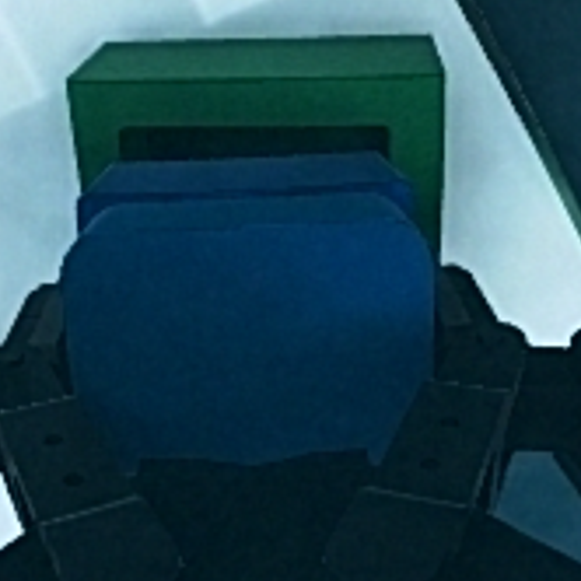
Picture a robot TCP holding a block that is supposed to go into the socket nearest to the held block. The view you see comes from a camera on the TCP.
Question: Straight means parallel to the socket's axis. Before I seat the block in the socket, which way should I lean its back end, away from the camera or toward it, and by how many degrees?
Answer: Away from the camera, by 16.0 degrees.

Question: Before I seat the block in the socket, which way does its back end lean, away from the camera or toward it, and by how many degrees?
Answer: Toward the camera, by 16.0 degrees.

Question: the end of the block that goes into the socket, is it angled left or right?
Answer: left

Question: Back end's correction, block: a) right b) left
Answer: b
